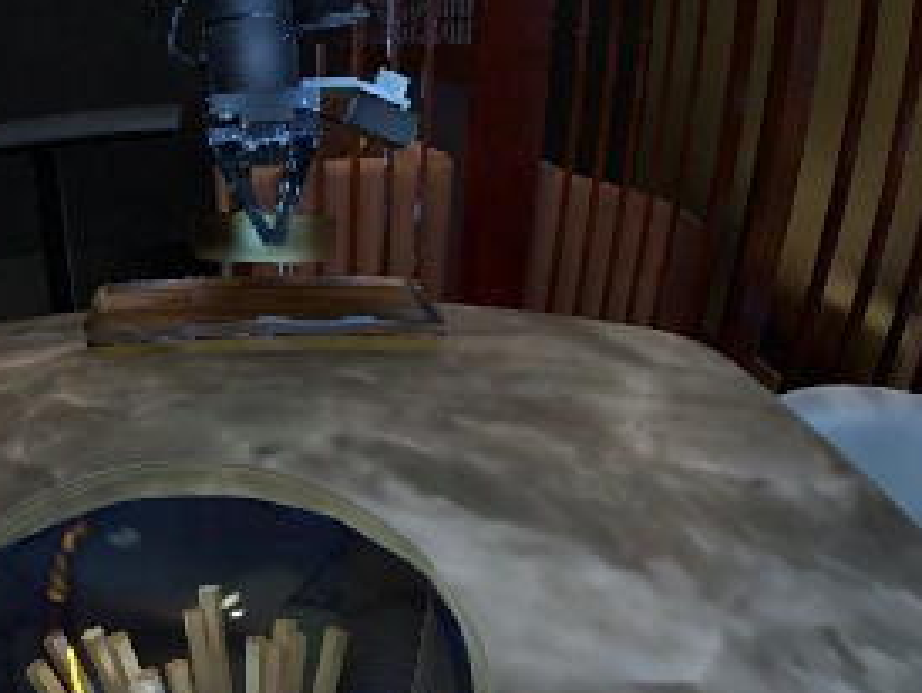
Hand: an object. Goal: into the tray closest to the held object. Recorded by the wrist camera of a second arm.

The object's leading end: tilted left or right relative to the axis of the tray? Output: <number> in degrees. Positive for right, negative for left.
-1
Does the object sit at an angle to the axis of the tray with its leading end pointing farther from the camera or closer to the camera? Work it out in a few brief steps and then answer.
If it were straight, the object would be seen about 76° from end-on
It's seen about 86° from end-on
Its top leans 86 - 76 = 10° farther from the camera, so its leading end points closer to the camera
So: closer
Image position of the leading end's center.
[264, 257]
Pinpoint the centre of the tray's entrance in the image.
[261, 295]
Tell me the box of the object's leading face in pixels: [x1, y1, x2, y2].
[194, 253, 334, 263]
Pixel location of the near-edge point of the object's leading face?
[265, 262]
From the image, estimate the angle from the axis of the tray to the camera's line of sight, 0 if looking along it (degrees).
73 degrees
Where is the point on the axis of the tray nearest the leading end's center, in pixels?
[261, 258]
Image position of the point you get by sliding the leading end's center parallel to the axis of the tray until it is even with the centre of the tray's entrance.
[265, 294]
